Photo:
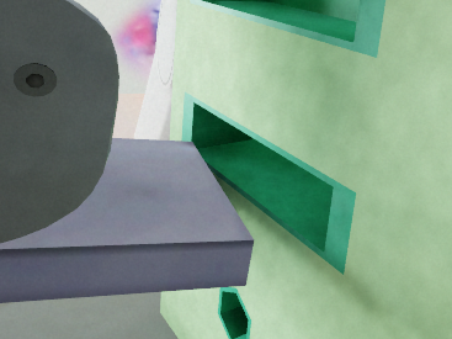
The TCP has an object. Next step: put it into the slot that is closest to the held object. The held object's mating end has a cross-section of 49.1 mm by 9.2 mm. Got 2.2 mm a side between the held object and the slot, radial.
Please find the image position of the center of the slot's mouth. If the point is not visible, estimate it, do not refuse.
(248, 164)
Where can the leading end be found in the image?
(214, 200)
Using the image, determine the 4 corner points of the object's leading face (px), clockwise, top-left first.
(192, 141), (254, 240), (246, 285), (187, 173)
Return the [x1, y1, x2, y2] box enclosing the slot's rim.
[190, 102, 333, 252]
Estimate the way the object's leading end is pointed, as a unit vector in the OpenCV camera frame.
[0.92, 0.08, 0.38]
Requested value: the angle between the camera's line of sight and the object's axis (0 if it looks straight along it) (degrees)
72 degrees
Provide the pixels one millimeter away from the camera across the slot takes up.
2.4
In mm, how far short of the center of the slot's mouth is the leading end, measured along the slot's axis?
7.9 mm
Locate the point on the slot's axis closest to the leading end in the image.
(218, 171)
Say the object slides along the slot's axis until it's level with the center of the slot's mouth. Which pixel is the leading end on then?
(243, 193)
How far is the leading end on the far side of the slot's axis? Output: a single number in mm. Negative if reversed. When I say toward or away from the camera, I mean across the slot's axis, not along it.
4.3
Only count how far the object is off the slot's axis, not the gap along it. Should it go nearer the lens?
Yes
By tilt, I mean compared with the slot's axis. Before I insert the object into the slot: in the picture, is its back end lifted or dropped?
Lifted
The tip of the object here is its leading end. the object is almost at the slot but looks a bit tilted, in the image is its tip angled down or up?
its tip is angled down.
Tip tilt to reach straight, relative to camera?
11° away from the camera.
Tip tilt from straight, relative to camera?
11° toward the camera.
